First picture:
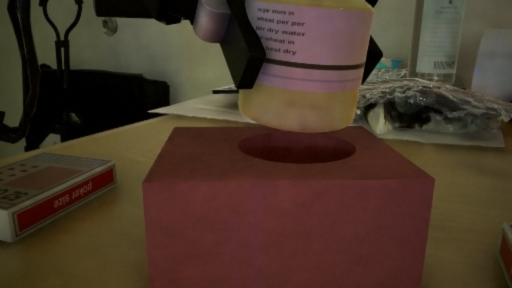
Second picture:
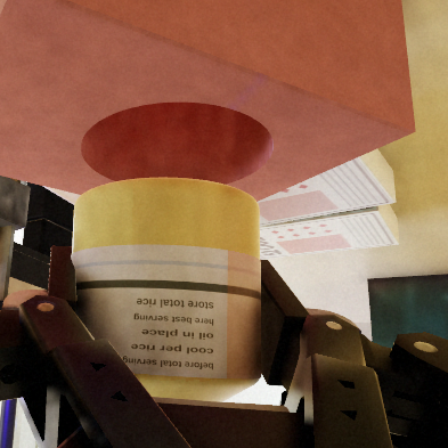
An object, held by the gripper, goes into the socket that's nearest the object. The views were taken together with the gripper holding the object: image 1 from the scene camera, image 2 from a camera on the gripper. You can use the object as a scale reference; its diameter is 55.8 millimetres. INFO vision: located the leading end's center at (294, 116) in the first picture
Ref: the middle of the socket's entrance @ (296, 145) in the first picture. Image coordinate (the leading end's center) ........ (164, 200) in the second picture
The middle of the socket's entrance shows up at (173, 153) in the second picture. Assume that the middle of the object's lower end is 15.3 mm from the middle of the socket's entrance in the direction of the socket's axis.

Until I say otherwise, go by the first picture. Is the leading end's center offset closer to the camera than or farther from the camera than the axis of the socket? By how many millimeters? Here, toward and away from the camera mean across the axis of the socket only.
closer, 2.3 mm

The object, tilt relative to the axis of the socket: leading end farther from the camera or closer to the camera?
farther

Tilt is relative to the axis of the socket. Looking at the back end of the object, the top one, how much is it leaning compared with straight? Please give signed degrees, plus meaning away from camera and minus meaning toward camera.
-5.0°

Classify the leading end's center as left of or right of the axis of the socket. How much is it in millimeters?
left, 1.2 mm

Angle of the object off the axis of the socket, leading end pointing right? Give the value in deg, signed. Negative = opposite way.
-4.9

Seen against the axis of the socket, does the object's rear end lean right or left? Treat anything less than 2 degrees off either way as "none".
right
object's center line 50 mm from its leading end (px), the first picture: (308, 7)
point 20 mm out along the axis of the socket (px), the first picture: (297, 105)
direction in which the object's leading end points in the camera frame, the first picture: [-0.09, 0.93, 0.36]
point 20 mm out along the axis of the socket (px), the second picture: (171, 214)
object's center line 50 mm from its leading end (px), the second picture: (159, 366)
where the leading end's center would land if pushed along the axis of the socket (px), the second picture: (165, 155)
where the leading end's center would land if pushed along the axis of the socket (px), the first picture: (293, 146)
